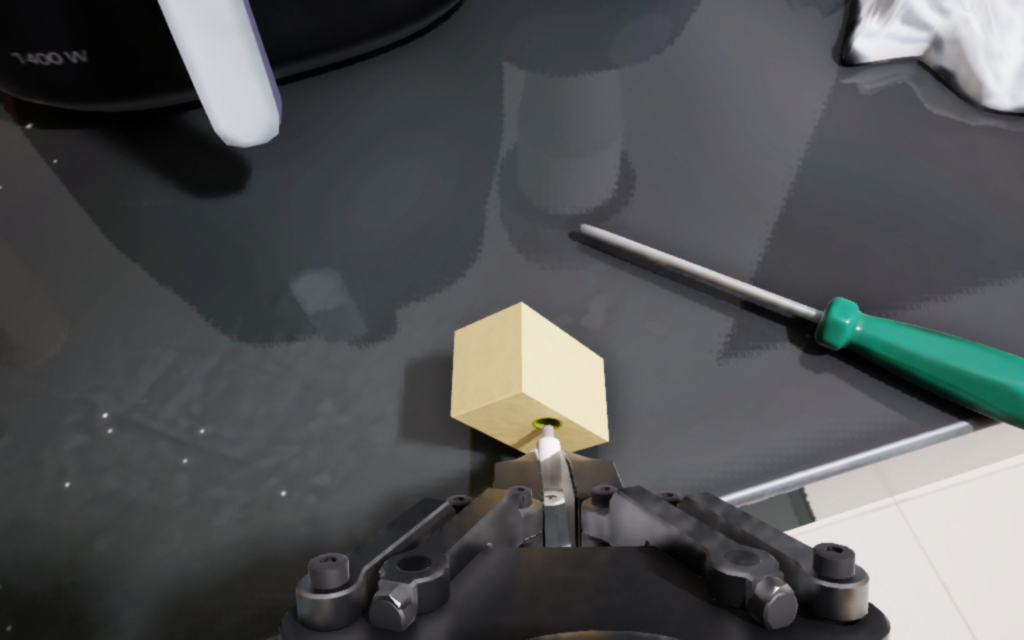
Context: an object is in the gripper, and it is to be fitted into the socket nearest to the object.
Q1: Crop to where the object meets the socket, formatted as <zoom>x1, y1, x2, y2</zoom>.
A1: <zoom>480, 400, 610, 530</zoom>
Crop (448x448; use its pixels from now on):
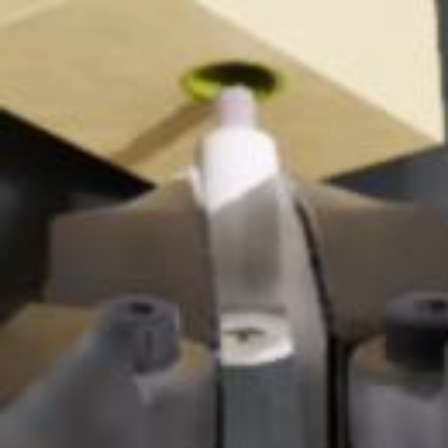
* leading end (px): x=232, y=92
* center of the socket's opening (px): x=232, y=82
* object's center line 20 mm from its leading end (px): x=241, y=302
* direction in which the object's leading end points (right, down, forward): [-0.01, -0.81, 0.58]
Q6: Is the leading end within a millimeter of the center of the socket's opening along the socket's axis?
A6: yes
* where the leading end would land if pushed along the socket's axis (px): x=232, y=85
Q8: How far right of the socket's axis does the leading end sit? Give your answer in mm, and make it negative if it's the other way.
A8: -0.1
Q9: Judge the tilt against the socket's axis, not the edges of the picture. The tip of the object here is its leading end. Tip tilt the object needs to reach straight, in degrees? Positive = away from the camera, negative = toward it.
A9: -3°
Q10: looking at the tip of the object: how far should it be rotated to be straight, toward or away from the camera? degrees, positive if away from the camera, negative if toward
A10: -3°
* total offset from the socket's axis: 0.7 mm
